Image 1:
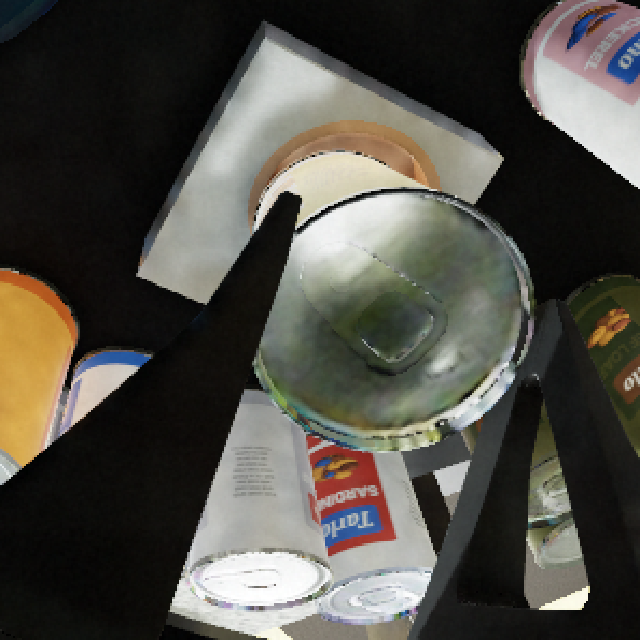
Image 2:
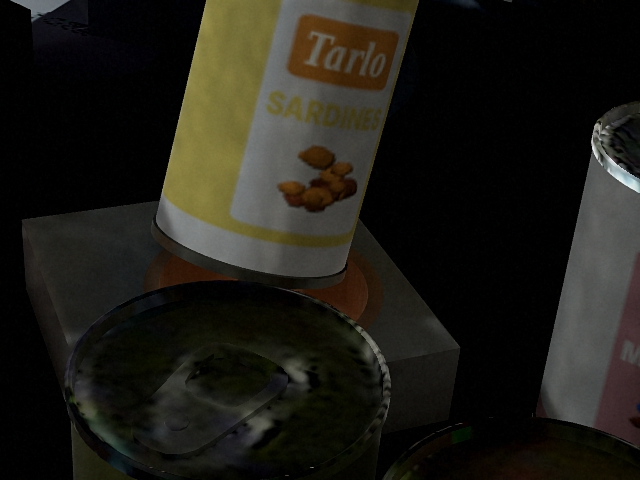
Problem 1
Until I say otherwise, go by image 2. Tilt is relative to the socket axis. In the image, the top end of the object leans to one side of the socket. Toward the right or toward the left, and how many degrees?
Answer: Toward the right, 11°
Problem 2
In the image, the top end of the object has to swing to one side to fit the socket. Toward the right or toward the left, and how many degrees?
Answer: Toward the left, 11°
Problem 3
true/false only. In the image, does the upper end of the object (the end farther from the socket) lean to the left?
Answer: false
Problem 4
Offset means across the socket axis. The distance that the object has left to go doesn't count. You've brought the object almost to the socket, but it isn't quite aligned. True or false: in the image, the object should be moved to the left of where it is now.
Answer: False
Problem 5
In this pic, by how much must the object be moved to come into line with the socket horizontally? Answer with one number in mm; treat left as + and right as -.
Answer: -5 mm
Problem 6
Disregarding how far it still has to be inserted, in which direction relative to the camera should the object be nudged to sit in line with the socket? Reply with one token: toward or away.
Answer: toward
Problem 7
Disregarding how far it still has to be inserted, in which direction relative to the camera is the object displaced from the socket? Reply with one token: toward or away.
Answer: away
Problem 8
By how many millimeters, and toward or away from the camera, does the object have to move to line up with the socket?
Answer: 2 mm toward the camera.
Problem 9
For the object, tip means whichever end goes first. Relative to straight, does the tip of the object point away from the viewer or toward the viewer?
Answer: toward
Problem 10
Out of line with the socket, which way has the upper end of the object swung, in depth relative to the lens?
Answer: Away from the lens
